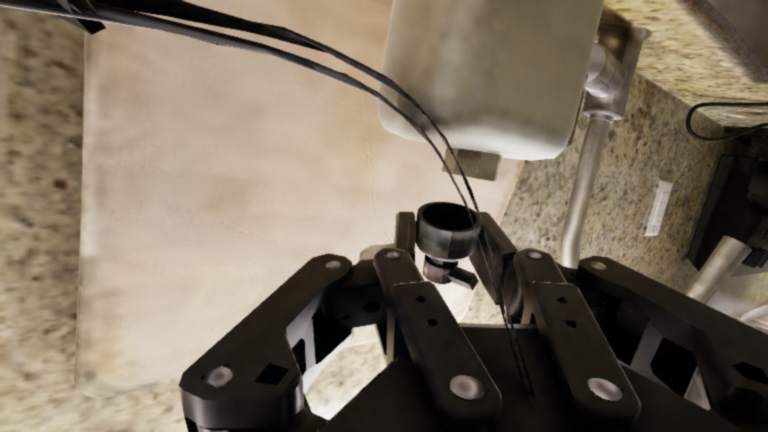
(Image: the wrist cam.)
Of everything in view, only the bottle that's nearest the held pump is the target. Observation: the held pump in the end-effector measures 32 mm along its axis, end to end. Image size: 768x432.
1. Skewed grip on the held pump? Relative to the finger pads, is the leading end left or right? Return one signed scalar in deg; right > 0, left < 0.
3
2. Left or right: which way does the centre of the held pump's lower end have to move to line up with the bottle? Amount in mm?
Right, 4 mm
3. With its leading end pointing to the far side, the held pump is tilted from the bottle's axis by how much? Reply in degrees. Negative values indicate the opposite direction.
-23
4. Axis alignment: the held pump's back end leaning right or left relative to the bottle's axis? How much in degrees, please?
Right, 1°
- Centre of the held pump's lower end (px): (449, 214)
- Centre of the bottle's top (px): (468, 176)
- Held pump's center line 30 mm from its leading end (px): (438, 273)
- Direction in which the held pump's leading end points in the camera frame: [0.07, -0.85, -0.53]
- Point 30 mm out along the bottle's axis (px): (451, 256)
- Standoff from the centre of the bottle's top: 17 mm
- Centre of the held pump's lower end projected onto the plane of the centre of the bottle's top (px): (458, 173)
